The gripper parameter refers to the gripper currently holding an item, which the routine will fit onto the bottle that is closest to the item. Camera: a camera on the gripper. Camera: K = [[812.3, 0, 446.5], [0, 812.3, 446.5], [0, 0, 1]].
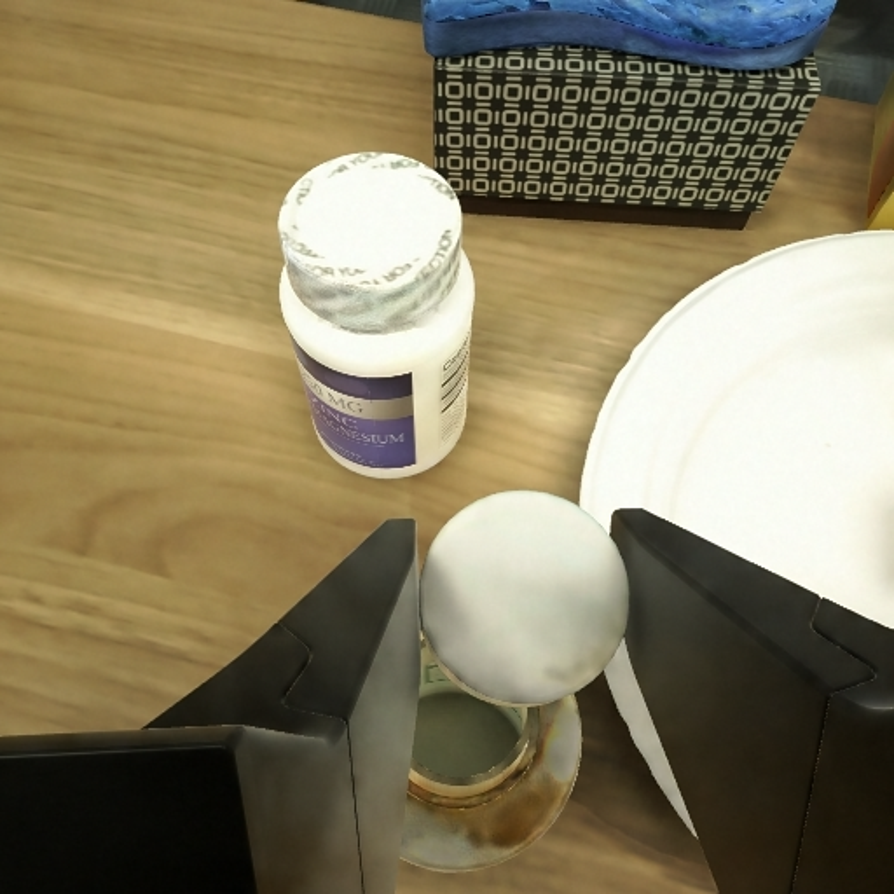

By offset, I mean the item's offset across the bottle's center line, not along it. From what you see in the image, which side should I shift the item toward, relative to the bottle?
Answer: The left
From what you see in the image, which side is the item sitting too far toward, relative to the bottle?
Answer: The right
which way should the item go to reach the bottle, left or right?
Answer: left
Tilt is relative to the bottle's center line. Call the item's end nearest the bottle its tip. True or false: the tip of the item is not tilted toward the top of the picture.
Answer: False
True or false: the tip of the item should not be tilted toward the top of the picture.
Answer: True
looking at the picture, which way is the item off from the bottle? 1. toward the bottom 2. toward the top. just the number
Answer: 2
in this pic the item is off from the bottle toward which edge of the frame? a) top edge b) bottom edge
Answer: a
